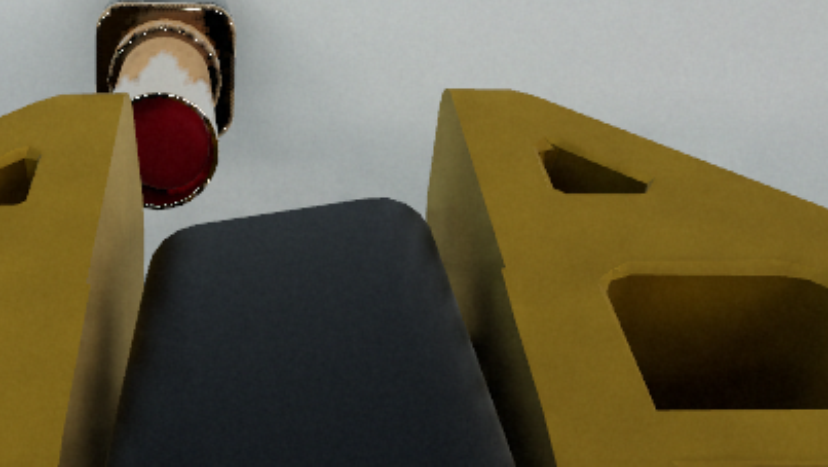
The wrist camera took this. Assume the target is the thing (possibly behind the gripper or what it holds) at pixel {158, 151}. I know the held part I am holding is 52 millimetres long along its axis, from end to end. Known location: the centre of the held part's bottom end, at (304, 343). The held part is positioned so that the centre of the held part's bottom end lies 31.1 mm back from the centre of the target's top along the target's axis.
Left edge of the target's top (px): (96, 153)
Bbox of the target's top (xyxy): [96, 91, 220, 211]
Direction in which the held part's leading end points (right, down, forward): [-0.04, -0.27, 0.96]
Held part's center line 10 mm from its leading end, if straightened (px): (326, 427)
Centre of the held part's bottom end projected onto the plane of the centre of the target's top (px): (264, 193)
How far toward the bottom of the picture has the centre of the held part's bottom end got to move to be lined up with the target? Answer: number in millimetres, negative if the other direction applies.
-3.4
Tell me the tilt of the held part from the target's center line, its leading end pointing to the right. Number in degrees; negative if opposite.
3.6
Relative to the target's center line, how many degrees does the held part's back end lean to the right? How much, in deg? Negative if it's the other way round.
-3.6
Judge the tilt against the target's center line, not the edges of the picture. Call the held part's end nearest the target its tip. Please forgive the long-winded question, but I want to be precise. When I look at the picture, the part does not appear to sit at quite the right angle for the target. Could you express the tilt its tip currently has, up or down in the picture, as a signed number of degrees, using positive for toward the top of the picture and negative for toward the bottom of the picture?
+5.7°
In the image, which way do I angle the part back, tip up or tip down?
Tip down
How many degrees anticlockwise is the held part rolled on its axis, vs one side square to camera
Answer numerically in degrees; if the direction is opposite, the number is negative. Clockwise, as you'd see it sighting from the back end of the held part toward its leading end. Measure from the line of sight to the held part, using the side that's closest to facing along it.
4.6
